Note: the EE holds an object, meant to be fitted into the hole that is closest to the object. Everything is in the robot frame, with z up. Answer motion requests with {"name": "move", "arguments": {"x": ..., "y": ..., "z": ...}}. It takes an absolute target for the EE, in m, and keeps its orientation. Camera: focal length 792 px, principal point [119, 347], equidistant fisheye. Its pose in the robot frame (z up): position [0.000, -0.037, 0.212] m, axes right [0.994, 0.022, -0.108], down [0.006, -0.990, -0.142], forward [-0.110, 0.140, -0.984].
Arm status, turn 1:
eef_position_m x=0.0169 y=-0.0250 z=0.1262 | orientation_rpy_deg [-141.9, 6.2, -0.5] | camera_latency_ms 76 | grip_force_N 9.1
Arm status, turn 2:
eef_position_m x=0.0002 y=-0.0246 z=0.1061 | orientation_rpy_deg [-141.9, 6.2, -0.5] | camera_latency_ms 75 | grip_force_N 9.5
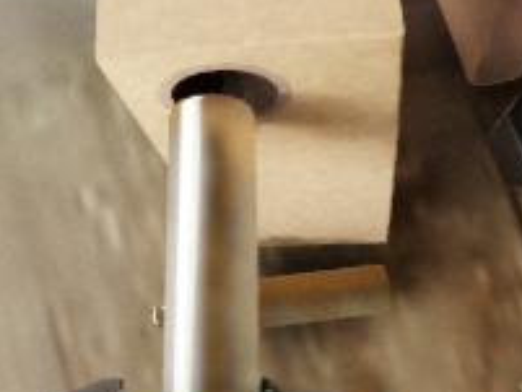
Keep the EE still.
{"name": "move", "arguments": {"x": 0.0002, "y": -0.0246, "z": 0.1061}}

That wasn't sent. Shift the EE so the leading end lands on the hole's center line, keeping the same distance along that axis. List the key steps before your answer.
Now at x=0.0002 y=-0.0246 z=0.1061
Move by x=0.0018 y=0.0000 z=0.0024
x: 0.0002 + 0.0018 = 0.0020
y: -0.0246 + 0.0000 = -0.0246
z: 0.1061 + 0.0024 = 0.1085
So: {"name": "move", "arguments": {"x": 0.0020, "y": -0.0246, "z": 0.1085}}
